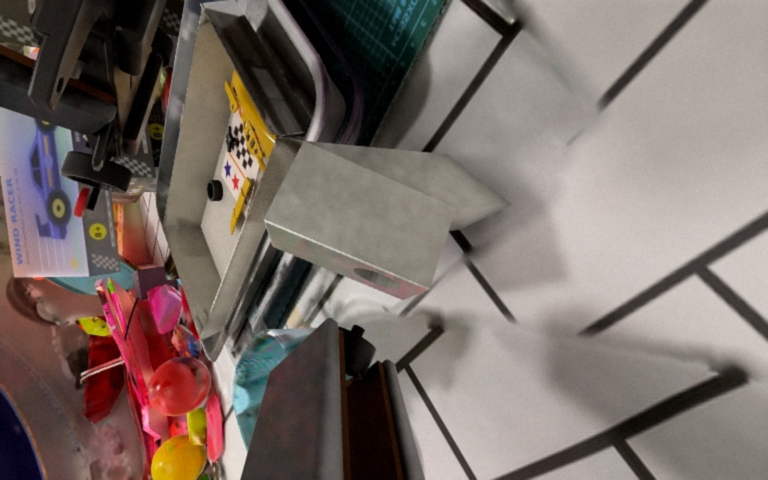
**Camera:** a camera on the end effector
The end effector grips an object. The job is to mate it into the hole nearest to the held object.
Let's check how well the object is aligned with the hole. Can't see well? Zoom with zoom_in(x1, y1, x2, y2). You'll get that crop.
zoom_in(300, 230, 460, 390)
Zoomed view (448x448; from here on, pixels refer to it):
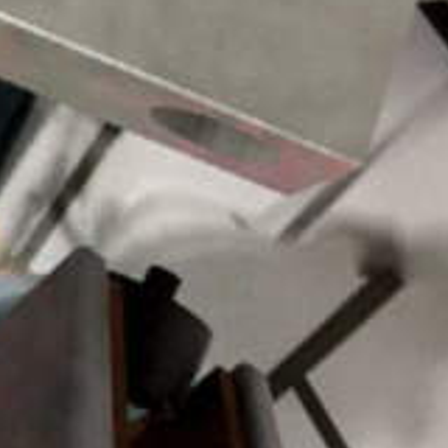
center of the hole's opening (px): [215, 136]
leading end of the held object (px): [166, 274]
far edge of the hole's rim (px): [210, 150]
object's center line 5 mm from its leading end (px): [145, 314]
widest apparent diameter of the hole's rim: 141 px
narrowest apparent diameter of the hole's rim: 30 px
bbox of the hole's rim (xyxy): [150, 106, 281, 164]
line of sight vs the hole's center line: 77.7°
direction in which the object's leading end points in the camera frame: [0.43, -0.77, 0.47]
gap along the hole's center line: 18.5 mm
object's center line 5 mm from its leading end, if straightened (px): [149, 317]
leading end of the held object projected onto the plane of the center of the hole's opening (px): [223, 123]
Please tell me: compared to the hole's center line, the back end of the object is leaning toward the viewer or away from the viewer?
toward
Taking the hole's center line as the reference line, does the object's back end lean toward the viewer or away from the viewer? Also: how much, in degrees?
toward, 10.3°
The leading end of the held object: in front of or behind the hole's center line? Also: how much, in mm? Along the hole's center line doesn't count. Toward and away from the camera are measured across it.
in front, 8.0 mm
